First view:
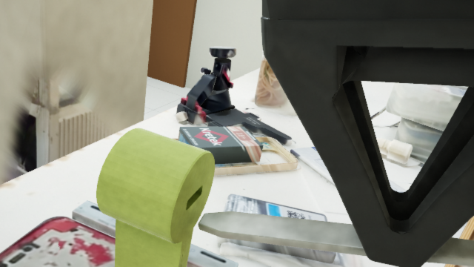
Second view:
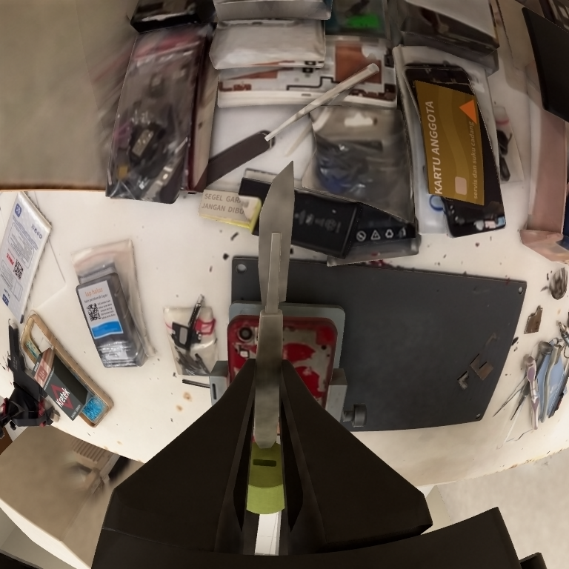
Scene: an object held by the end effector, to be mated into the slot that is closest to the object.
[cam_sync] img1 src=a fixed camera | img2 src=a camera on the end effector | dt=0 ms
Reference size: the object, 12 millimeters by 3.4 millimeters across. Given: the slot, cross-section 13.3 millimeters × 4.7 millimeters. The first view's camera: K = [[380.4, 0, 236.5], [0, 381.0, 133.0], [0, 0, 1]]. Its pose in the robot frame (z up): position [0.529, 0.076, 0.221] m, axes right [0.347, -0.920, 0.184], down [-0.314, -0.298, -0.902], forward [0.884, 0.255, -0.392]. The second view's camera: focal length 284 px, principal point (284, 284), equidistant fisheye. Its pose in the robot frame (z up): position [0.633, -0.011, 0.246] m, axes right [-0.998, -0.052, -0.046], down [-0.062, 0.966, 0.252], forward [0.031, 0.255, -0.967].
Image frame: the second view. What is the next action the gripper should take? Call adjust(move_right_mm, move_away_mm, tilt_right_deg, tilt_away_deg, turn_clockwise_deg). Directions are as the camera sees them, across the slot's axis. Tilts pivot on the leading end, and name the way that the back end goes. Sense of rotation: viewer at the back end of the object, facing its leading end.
adjust(-0.3, -9.5, 0, 18, 11)
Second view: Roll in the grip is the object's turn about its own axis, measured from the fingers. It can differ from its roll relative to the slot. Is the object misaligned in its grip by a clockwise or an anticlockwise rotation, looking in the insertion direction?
Anticlockwise
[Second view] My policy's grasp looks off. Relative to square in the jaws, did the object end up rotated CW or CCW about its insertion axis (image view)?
CCW
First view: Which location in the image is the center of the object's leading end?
(201, 221)
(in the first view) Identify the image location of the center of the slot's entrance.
(194, 197)
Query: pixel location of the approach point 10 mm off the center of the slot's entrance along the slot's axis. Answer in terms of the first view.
(218, 206)
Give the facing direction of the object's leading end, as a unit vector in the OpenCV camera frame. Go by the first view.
[-0.92, -0.01, 0.39]
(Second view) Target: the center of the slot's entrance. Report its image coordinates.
(264, 462)
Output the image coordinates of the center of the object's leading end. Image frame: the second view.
(265, 446)
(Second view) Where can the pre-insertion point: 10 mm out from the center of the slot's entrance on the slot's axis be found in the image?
(264, 451)
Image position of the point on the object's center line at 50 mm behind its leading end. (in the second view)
(266, 400)
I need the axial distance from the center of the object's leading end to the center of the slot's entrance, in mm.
4.1 mm
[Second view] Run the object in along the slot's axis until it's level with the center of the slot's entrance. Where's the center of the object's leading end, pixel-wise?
(265, 450)
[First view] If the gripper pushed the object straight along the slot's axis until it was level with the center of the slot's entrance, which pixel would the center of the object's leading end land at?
(191, 217)
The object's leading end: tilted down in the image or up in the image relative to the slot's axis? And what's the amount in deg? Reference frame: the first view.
down, 13°
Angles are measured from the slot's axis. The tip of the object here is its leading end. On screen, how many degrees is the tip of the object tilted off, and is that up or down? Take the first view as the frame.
13°, down
